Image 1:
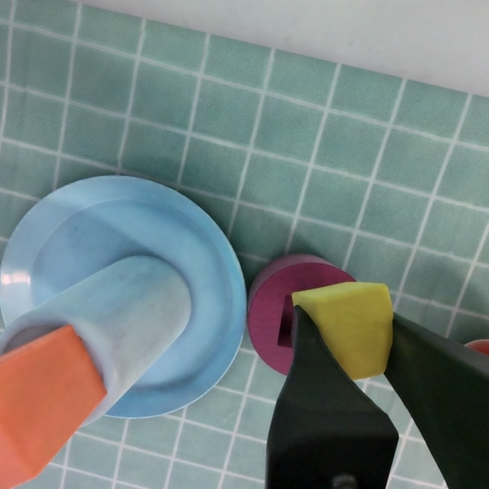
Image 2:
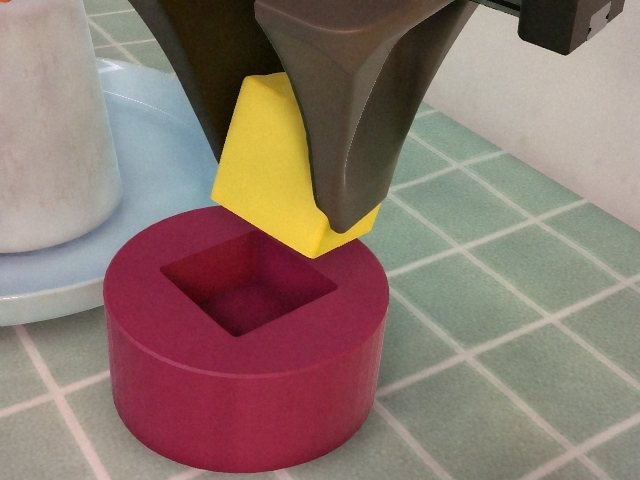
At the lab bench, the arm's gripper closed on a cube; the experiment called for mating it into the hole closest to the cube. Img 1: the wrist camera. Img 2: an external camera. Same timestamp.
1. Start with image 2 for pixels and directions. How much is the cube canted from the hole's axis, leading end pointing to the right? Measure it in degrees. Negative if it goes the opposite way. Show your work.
Leading end at (292, 214)
10 mm back along its center line: (304, 182)
If it were straight, that would be at (294, 182)
The difference has a component of 9.4 px to the right
At about 3.72 px/mm, that's 9.4 / 3.72 = 2.5 mm
Its back end leans asin(2.5 / 10) = 14° that way, so its leading end points to the left
Answer: -14

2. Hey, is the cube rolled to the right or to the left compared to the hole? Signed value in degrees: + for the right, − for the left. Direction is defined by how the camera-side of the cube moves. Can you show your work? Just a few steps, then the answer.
Across its leading end, its midline runs from (244, 185) to (344, 243)
Matched to the hole, that would run from (255, 183) to (333, 246)
So it's rolled about 16° to the right
Answer: 16

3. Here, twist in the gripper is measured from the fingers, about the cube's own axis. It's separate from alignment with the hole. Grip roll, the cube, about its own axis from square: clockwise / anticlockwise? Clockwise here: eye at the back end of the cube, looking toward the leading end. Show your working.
Across its leading end, its midline runs from (244, 185) to (344, 243)
Square in the fingers, that would run from (250, 184) to (338, 245)
So it's rolled about 9° anticlockwise
Answer: anticlockwise

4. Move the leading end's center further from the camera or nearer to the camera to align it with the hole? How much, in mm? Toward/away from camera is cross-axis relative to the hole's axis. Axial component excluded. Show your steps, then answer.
Image 2: leading end at (292, 214), hole at (248, 278)
Image 1: leading end at (326, 317), hole at (309, 323)
Let g be the gap along the axis, d the offset away from image 2's camera, and s the offset to the right in image 2
s ≈ 11.5 mm
In image 2 it looks 17.9 mm out along the axis: 0.8 g + 0.6 d - 0.02 s = 17.9
In image 1 it looks 1.2 mm out along the axis: 0.49 g - 0.85 d - 0.21 s = 1.2
Solving: g = 18.0 mm, d = 6.2 mm
Answer: 6.2 mm nearer

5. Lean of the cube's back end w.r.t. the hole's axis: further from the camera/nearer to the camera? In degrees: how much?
8° further

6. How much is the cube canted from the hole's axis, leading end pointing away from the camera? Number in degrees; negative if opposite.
-8
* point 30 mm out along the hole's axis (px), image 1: (324, 351)
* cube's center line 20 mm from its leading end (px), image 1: (345, 325)
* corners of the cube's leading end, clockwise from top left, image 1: (290, 291), (349, 281), (362, 344), (302, 356)
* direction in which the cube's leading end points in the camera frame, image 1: [-0.07, 0.15, 0.99]
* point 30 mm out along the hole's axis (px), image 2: (251, 186)
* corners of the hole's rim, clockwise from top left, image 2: (156, 269), (259, 227), (340, 287), (234, 339)
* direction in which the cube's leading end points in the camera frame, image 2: [-0.32, 0.85, 0.42]
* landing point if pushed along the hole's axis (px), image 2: (289, 267)
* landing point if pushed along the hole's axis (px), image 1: (317, 305)
